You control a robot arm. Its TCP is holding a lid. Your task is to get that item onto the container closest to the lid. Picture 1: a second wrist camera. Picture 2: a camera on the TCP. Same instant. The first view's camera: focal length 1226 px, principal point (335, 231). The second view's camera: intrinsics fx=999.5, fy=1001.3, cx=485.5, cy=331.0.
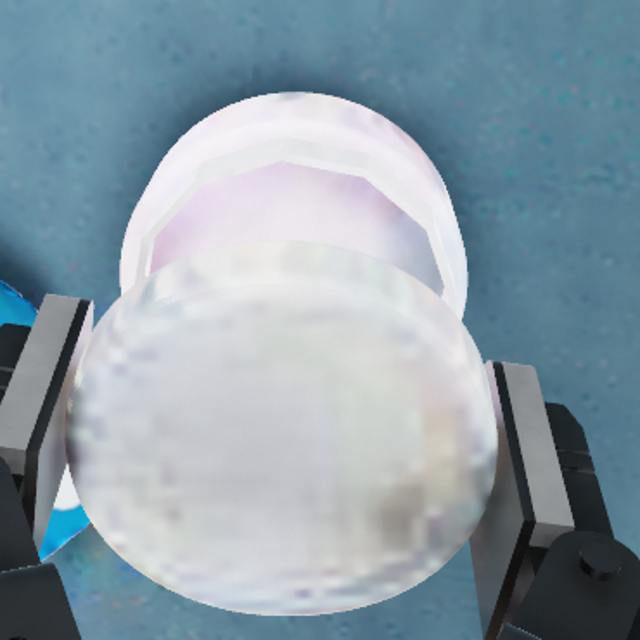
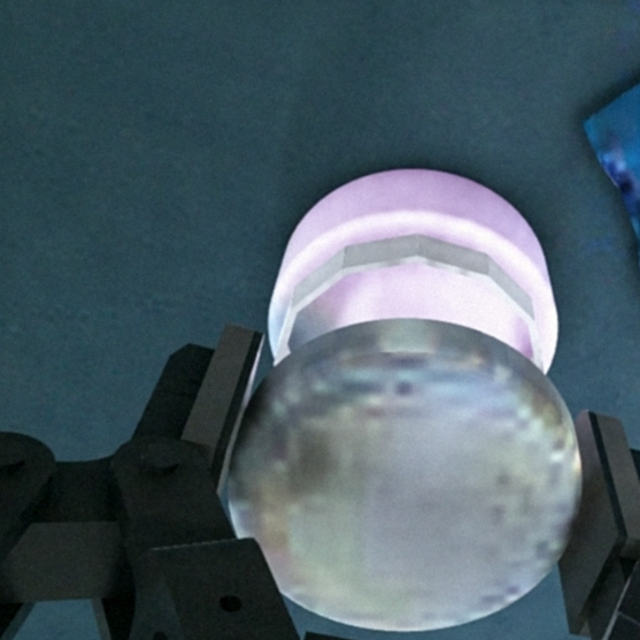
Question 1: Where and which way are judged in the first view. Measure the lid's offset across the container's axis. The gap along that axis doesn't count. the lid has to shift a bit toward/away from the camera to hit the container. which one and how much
toward, 2.9 mm
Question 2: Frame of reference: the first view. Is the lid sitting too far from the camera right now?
Yes
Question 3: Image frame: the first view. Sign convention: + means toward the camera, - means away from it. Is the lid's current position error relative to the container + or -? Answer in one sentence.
The error is -.
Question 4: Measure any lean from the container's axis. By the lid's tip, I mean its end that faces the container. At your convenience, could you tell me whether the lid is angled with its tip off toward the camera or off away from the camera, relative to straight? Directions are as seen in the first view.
Toward
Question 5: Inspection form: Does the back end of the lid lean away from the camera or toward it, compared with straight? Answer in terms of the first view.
The back end leans 7° away from the camera.
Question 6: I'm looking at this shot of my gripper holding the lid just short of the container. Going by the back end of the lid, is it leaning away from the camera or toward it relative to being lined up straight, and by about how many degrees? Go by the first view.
Away from the camera, 7°
